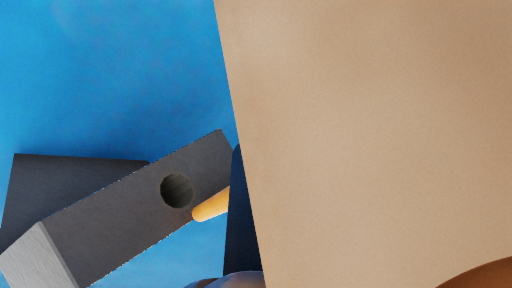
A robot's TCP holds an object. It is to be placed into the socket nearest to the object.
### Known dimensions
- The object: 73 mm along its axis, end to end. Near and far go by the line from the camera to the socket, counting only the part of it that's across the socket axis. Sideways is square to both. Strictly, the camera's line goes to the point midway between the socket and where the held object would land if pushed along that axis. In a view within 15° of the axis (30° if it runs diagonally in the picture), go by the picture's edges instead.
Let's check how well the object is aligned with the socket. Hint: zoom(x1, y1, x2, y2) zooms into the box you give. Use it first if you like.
zoom(110, 150, 240, 280)
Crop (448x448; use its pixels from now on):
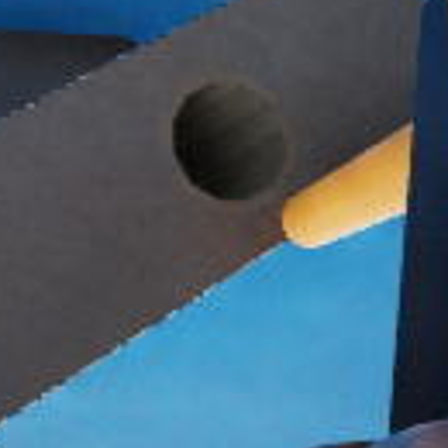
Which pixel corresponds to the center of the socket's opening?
(230, 141)
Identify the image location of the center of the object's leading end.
(302, 222)
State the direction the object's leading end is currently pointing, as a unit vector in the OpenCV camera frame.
[-0.58, 0.35, 0.73]
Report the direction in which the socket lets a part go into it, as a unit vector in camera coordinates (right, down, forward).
[-0.55, 0.32, 0.77]
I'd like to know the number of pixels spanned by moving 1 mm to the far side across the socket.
12.3
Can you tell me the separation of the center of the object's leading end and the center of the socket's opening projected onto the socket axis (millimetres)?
0.9 mm
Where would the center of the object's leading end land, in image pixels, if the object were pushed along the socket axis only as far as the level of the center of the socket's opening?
(296, 225)
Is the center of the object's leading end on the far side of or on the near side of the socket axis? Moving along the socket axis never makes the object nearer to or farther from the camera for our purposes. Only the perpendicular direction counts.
Far side
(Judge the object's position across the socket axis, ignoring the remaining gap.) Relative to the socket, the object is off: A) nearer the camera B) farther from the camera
B
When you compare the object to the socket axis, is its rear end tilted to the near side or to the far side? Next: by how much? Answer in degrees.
Far side, 4°
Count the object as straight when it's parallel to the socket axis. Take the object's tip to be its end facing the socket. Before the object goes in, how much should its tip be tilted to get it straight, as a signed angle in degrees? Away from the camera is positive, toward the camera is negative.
+4°
